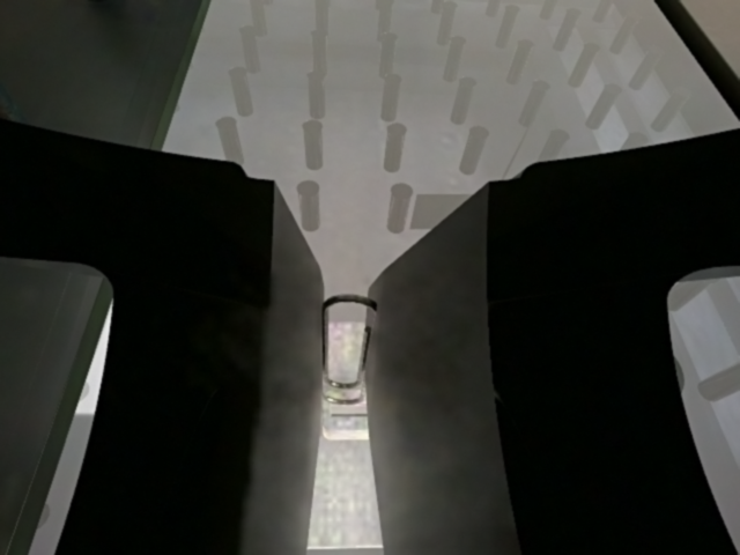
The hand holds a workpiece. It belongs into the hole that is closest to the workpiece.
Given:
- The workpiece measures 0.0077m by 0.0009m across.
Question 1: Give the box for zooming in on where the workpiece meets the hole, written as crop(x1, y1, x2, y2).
crop(290, 290, 450, 450)
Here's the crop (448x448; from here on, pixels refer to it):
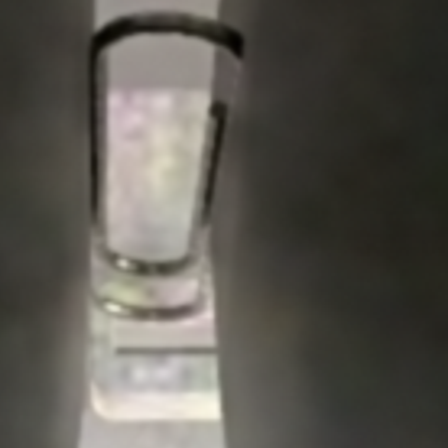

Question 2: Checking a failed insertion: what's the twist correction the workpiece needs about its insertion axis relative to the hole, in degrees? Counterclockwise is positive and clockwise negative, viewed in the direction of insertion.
5.9°

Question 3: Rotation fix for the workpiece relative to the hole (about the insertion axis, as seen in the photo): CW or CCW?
CCW

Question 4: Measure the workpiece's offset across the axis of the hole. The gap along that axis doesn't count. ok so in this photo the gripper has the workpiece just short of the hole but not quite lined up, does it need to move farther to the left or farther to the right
farther to the right

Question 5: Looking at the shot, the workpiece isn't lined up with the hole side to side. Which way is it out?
Left

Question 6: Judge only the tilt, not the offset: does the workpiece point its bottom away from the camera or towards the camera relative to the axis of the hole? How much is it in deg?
towards, 0.2°

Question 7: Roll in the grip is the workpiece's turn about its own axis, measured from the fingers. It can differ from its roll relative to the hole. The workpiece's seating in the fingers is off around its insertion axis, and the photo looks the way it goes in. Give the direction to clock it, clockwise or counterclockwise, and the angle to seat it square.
counterclockwise, 6.1°

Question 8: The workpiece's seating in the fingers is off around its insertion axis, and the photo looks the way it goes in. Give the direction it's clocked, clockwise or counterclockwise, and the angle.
clockwise, 6.1°

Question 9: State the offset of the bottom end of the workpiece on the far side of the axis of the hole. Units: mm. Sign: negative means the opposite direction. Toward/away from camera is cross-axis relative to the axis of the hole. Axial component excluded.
0.3

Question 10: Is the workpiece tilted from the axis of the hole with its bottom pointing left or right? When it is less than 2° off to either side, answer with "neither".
neither
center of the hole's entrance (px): (195, 335)
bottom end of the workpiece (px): (142, 316)
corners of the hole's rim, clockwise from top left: (114, 316), (274, 316), (276, 353), (113, 354)
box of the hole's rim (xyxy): [113, 316, 276, 354]
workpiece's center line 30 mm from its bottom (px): (160, 77)
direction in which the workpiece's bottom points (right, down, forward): [-0.08, 0.55, 0.83]
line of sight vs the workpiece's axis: 17.8°
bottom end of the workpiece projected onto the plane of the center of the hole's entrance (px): (142, 326)
